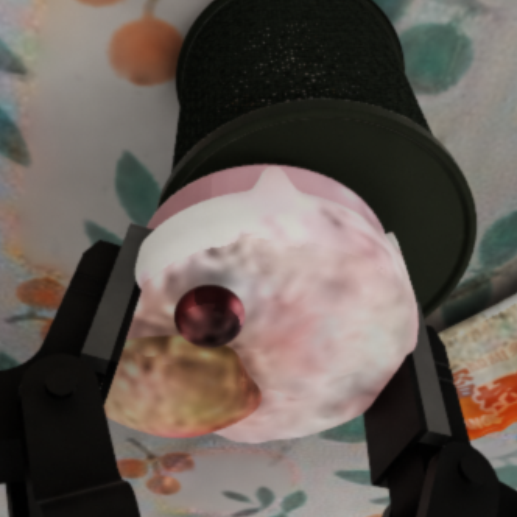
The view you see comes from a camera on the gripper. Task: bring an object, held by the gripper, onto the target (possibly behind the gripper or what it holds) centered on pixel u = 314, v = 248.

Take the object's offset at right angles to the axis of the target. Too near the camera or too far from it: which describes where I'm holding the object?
Too near the camera.
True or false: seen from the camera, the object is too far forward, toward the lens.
True
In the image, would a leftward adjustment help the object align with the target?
No
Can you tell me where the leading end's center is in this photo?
[263, 263]
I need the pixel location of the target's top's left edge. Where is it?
[162, 262]
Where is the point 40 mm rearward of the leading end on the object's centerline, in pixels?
[268, 403]
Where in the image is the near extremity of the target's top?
[305, 115]
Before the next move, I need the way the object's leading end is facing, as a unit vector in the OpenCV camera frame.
[-0.03, -0.54, 0.84]
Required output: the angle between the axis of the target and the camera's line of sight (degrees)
42°
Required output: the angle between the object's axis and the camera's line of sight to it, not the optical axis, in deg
43°
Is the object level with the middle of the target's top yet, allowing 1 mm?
no
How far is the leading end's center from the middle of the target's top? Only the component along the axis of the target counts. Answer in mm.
7 mm
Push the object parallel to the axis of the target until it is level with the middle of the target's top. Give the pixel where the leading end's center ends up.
[262, 245]
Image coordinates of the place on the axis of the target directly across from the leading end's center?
[317, 266]
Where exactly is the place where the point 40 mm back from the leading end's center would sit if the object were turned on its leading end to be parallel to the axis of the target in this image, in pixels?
[269, 403]
